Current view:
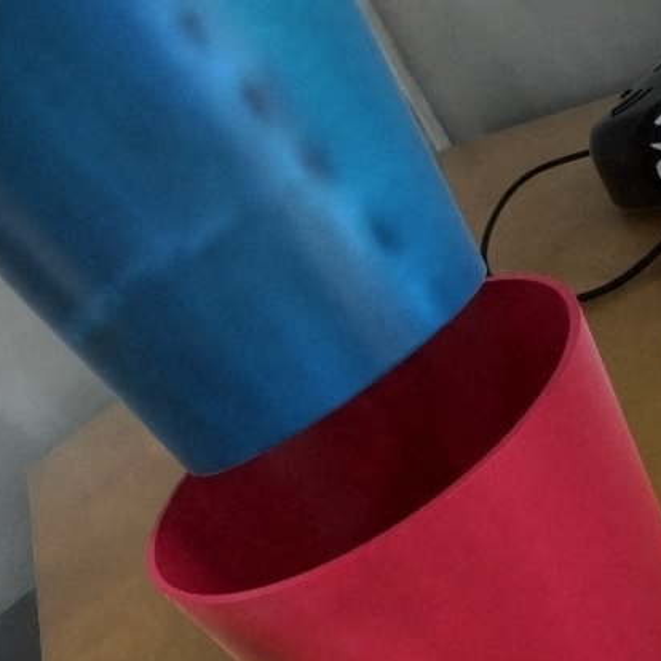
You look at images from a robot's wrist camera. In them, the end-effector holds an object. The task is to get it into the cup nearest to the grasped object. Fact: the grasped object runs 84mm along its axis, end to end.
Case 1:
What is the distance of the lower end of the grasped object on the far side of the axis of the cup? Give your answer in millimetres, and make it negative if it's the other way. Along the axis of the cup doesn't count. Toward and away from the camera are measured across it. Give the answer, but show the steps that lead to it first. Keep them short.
Bottom at [334, 369], cup at [343, 418]
Gap along the axis ≈ 6.2 mm
Pushed straight in, it lands at [354, 399]
Its miss has a component of 9.8 px away from the camera
Scale that way ≈ 2.22 px/mm
Offset = 9.8 / 2.22 = 4.4 mm
Answer: +4.4
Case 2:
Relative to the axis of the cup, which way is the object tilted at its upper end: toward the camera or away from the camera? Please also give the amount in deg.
away, 9 degrees
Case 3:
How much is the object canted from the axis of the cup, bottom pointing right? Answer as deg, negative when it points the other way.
0
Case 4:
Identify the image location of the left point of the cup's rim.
[152, 549]
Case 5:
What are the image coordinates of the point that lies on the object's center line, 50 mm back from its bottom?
[147, 104]
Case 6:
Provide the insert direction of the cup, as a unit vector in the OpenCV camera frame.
[0.56, 0.78, 0.28]
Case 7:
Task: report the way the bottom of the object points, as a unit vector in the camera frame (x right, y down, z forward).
[0.58, 0.81, 0.13]
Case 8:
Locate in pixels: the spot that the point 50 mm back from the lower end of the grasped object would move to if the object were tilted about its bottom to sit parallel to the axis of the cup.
[145, 95]
